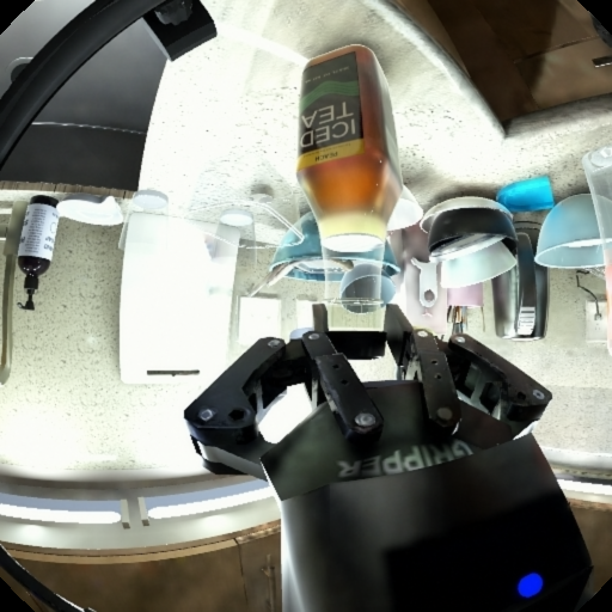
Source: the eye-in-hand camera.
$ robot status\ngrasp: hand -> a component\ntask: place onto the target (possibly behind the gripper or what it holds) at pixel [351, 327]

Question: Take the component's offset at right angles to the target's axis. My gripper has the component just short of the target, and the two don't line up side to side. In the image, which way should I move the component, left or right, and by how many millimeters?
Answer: Left, 1.7 mm
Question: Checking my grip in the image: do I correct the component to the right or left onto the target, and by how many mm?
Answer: Left, 1.7 mm
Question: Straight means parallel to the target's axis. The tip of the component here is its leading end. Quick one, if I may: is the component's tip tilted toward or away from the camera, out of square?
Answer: Away
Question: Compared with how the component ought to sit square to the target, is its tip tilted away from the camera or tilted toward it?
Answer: Away from the camera
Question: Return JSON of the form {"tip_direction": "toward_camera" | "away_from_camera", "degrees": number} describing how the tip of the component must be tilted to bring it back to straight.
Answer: {"tip_direction": "toward_camera", "degrees": 4}
